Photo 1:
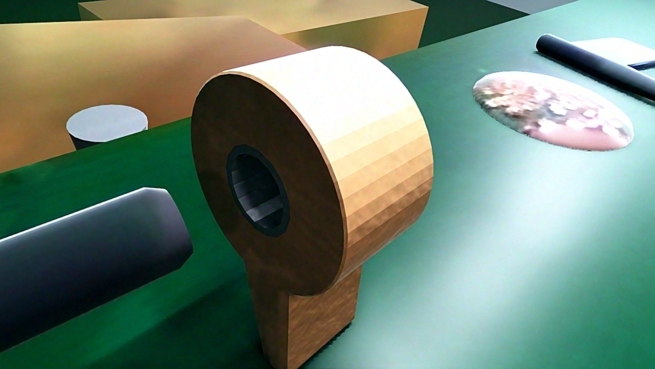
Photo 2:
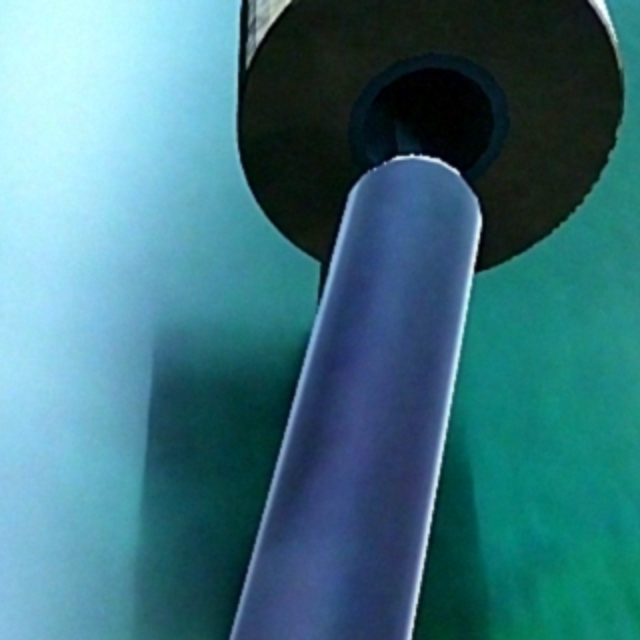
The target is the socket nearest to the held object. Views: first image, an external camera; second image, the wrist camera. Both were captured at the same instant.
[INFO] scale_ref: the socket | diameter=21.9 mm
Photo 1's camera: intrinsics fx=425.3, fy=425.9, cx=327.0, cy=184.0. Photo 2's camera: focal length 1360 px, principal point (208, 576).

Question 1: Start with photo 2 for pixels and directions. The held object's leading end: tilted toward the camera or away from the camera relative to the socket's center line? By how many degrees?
1 deg toward

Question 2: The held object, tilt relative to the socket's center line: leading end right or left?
Right

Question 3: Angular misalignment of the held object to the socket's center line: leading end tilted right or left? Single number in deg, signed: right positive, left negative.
12
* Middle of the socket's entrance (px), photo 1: (256, 192)
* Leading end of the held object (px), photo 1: (178, 221)
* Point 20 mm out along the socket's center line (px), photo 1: (191, 223)
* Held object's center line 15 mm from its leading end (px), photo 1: (114, 248)
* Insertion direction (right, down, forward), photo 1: [0.68, -0.37, 0.63]
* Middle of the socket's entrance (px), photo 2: (427, 129)
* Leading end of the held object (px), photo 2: (416, 202)
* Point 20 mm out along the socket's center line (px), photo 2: (437, 196)
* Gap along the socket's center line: 22 mm
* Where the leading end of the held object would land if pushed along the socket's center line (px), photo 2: (407, 129)
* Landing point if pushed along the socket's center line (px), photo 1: (248, 189)

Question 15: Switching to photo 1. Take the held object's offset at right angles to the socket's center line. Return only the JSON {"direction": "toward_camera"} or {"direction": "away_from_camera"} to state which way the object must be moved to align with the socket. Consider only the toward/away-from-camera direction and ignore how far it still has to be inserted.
{"direction": "toward_camera"}

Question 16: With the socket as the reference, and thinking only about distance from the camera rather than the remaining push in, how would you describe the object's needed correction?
Closer to the camera

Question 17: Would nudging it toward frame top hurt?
Yes
